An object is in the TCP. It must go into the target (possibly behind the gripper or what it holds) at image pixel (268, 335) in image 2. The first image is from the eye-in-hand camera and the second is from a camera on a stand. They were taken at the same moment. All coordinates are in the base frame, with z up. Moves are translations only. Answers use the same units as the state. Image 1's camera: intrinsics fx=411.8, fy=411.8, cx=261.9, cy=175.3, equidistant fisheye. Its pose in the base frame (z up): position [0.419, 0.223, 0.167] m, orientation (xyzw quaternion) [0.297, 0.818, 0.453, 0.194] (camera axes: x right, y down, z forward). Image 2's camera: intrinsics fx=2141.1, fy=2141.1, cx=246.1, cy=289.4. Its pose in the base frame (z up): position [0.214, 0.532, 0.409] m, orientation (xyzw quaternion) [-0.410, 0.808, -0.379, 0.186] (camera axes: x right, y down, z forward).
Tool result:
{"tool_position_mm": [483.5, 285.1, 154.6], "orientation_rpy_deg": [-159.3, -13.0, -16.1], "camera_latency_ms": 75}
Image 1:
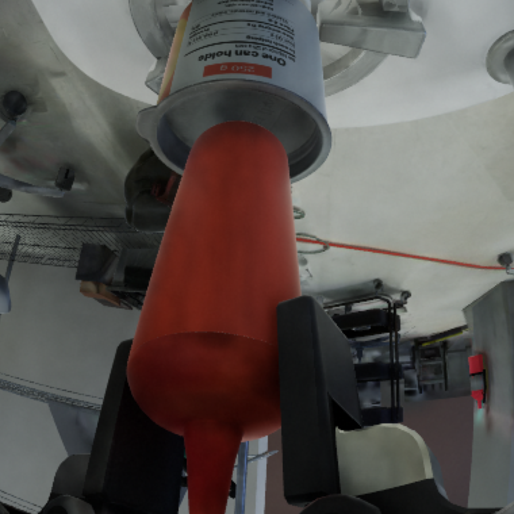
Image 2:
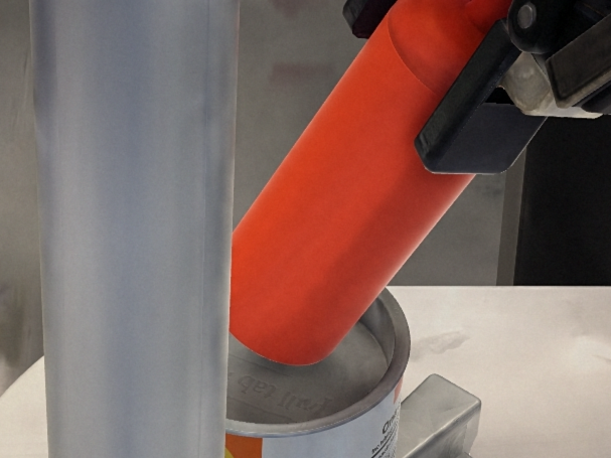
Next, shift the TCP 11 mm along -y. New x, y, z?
[483.5, 274.1, 154.6]

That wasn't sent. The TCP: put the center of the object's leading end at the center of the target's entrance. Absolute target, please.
[484.2, 285.1, 146.1]
